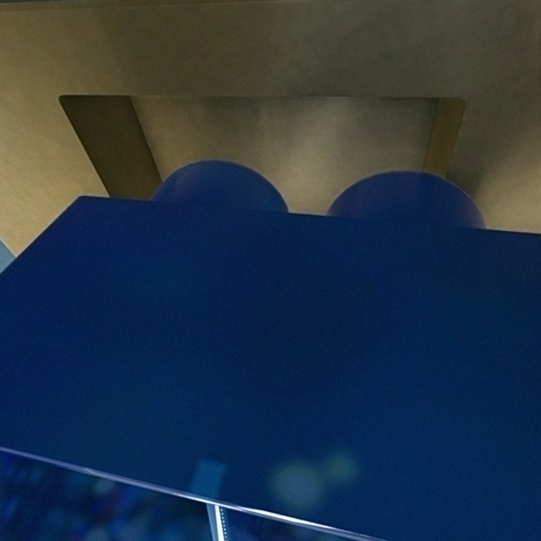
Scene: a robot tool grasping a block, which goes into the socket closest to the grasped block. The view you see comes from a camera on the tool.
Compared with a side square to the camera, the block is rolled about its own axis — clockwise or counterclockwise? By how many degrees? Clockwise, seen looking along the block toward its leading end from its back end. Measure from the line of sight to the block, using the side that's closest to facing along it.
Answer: counterclockwise, 7.7 degrees
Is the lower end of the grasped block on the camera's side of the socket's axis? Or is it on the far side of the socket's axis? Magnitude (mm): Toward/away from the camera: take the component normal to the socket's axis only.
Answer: far side, 4 mm
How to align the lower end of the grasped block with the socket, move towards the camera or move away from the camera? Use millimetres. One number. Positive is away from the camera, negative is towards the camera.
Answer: -4
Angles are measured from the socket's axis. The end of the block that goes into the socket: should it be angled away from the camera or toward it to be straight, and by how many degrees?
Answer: Toward the camera, 18.8°
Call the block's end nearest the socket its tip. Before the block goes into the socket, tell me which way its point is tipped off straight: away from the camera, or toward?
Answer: Away
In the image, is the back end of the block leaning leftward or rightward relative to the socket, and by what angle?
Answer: Leftward, 4.1°
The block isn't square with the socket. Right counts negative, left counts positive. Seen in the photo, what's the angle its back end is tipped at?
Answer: 4.1°
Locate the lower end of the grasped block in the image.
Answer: (306, 289)
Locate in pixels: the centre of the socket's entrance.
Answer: (261, 224)
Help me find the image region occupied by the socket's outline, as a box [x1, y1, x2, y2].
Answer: [55, 94, 469, 315]
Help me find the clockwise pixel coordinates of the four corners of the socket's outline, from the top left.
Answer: (55, 94), (469, 97), (405, 315), (158, 288)
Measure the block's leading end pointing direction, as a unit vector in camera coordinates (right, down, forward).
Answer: [0.26, -0.56, 0.79]
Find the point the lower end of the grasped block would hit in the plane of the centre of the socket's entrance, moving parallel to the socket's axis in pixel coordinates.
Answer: (313, 243)
